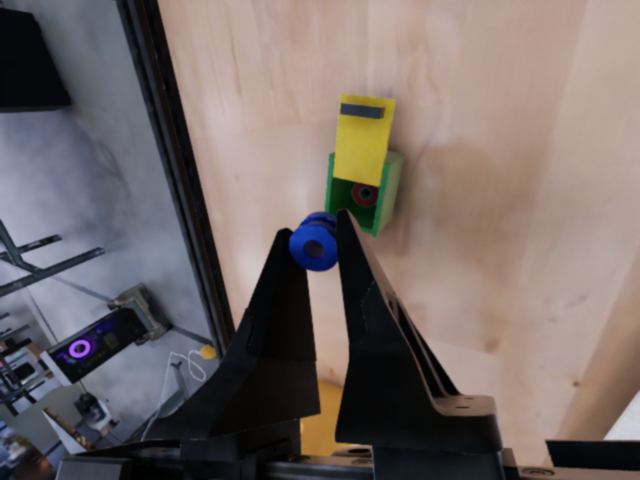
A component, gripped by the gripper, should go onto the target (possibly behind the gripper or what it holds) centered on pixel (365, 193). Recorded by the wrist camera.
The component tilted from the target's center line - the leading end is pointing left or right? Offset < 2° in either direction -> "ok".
left
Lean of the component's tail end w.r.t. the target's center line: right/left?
right
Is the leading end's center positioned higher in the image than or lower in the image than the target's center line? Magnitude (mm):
higher, 4 mm
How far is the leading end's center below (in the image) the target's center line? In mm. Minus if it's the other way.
-4
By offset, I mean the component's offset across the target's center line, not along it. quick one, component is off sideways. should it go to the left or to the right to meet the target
to the left
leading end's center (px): (323, 233)
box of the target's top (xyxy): [350, 178, 380, 208]
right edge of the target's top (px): (380, 195)
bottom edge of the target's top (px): (364, 208)
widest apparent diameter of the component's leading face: 48 px
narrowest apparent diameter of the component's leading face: 41 px
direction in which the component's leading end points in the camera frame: [0.27, -0.45, 0.85]
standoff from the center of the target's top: 70 mm
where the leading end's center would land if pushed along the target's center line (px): (374, 189)
